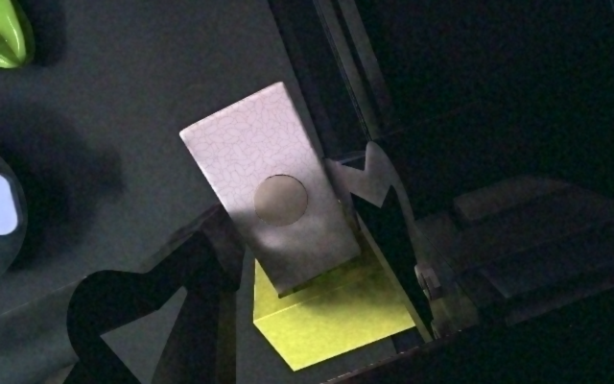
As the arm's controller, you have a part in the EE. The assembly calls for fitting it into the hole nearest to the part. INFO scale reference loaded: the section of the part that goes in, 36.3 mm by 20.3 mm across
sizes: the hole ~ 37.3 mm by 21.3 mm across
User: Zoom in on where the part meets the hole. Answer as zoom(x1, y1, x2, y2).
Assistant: zoom(130, 24, 490, 384)
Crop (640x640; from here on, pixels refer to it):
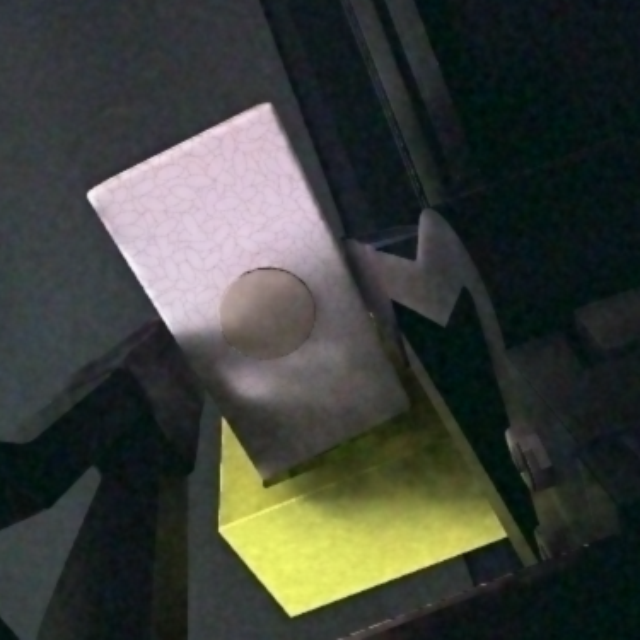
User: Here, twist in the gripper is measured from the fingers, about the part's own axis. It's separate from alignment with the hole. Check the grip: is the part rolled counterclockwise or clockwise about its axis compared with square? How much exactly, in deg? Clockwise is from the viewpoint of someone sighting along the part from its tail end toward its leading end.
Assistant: 5° counterclockwise
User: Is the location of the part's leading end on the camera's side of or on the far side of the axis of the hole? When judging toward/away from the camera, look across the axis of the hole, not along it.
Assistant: Camera's side
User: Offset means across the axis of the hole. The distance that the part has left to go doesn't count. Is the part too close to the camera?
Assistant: Yes.
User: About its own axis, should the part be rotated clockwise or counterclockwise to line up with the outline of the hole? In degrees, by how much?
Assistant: 7° clockwise
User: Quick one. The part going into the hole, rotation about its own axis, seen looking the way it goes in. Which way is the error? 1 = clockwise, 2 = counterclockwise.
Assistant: 2
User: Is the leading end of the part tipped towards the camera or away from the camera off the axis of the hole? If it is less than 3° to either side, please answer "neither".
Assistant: Towards
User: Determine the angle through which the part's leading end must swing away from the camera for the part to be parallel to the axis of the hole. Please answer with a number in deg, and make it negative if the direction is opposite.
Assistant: 9
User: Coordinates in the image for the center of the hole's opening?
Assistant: (331, 426)
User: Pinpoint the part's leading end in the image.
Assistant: (330, 422)
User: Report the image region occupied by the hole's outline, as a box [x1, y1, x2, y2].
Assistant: [259, 370, 416, 489]
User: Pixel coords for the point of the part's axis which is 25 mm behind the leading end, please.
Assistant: (283, 335)
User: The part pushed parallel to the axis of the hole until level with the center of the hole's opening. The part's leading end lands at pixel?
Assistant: (335, 431)
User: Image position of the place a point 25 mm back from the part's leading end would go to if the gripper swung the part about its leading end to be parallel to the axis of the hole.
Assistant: (285, 343)
